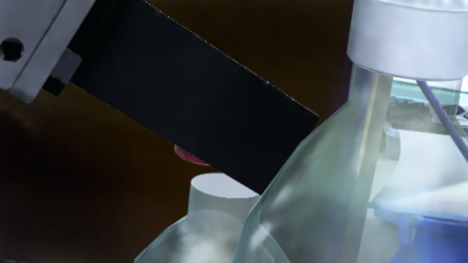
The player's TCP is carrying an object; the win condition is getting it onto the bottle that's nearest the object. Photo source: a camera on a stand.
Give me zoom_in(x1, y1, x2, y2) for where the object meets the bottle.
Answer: zoom_in(120, 73, 310, 263)
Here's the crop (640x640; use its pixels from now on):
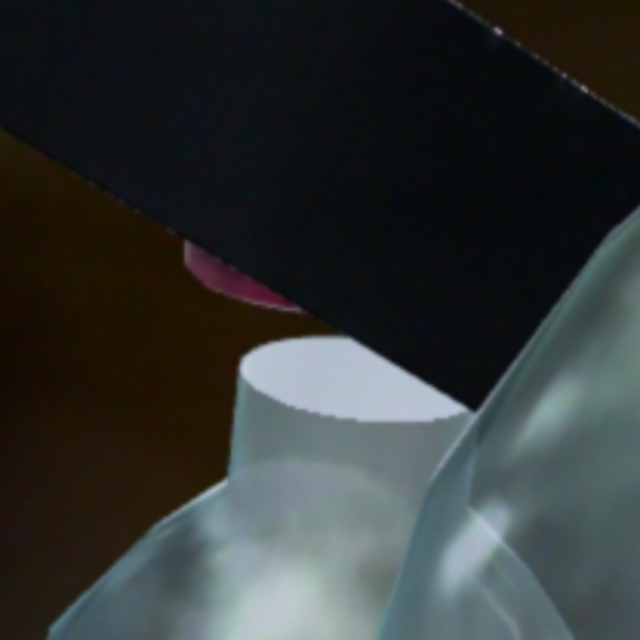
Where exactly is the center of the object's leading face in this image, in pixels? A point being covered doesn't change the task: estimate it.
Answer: (322, 282)
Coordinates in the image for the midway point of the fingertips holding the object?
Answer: (479, 224)
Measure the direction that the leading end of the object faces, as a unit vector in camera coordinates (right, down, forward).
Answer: [-0.10, 0.97, 0.22]
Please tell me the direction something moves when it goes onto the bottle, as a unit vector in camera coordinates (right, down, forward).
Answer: [-0.11, 0.95, 0.28]
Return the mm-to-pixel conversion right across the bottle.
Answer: 11.1
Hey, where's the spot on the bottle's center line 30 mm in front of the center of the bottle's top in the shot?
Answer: (399, 56)
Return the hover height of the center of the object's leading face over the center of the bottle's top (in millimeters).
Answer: 7.1 mm
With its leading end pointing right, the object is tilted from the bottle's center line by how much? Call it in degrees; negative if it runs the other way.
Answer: 1
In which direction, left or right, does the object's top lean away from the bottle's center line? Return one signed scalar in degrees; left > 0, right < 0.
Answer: 1
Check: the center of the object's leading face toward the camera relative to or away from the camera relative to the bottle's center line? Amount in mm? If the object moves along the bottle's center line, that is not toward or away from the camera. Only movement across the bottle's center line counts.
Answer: away, 4.5 mm
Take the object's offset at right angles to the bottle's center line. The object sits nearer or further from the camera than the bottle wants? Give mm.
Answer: Further, 4.5 mm.
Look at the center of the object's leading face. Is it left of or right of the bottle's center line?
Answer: left
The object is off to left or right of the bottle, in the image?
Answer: Left
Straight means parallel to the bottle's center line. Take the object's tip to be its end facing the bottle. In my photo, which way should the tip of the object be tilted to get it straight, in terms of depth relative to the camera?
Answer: Away from the camera
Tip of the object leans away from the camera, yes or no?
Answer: No
